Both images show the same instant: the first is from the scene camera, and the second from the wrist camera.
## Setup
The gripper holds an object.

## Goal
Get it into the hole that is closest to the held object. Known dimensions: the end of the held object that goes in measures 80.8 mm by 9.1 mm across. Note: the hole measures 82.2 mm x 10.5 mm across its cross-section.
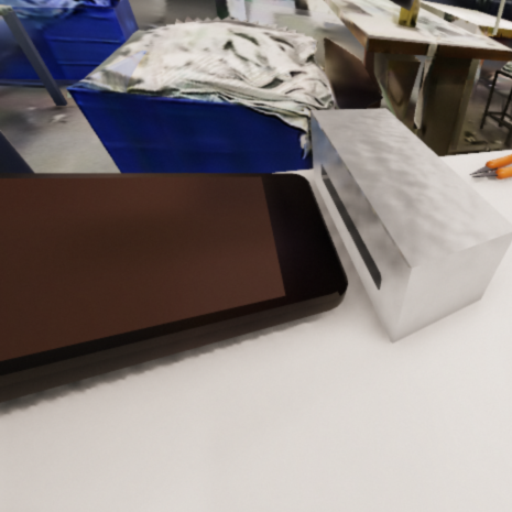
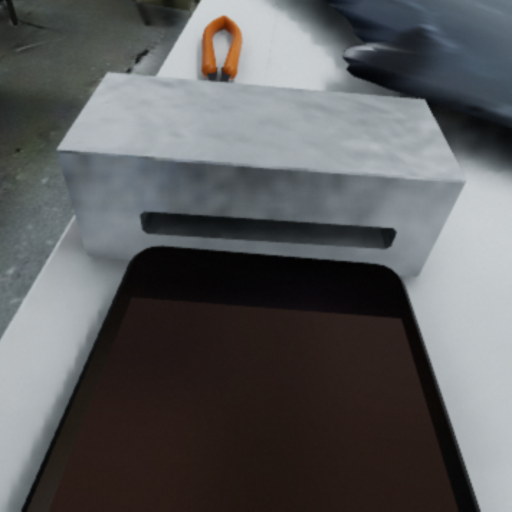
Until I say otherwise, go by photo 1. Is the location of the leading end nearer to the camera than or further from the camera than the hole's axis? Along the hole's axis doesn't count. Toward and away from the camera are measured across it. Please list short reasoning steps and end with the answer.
Photo 1: leading end at [324, 226], hole at [345, 216]
Photo 2: leading end at [268, 262], hole at [269, 231]
Let g be the gap along the axis, d the offset away from photo 1's camera, and s the offset downward in photo 1
s ≈ 2.7 mm
In photo 1 it looks 10.1 mm out along the axis: 0.97 g + 0.25 d = 10.1
In photo 2 it looks -0.1 mm across the axis (right is positive): -0.77 d + 0.64 s = -0.1
Solving: g = 9.8 mm, d = 2.4 mm
Answer: further

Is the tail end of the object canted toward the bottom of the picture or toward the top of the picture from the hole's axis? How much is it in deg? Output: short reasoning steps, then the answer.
Leading end at [324, 226]
50 mm back along its center line: [182, 242]
If it were straight, that would be at [187, 258]
The difference has a component of 17.2 px toward the top of the picture
At about 2.73 px/mm, that's 17.2 / 2.73 = 6.3 mm
Its tail end leans asin(6.3 / 50) = 7° that way, so its leading end points toward the bottom of the picture
Answer: 7 deg up

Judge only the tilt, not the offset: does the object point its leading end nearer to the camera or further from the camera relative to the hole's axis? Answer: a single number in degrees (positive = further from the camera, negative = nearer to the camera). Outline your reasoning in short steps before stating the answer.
If it were straight, the object would be seen about 80° from end-on
It's seen about 75° from end-on
Its tail end leans 80 - 75 = 5° nearer to the camera, so its leading end points further from the camera
Answer: 5
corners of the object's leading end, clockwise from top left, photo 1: [307, 175], [351, 284], [347, 299], [306, 188]
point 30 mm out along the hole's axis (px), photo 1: [274, 231]
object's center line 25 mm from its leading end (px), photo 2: [266, 329]
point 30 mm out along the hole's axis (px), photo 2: [268, 314]
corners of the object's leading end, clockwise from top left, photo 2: [149, 241], [388, 261], [381, 282], [150, 263]
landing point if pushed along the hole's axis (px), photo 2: [269, 238]
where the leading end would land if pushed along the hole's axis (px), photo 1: [345, 222]
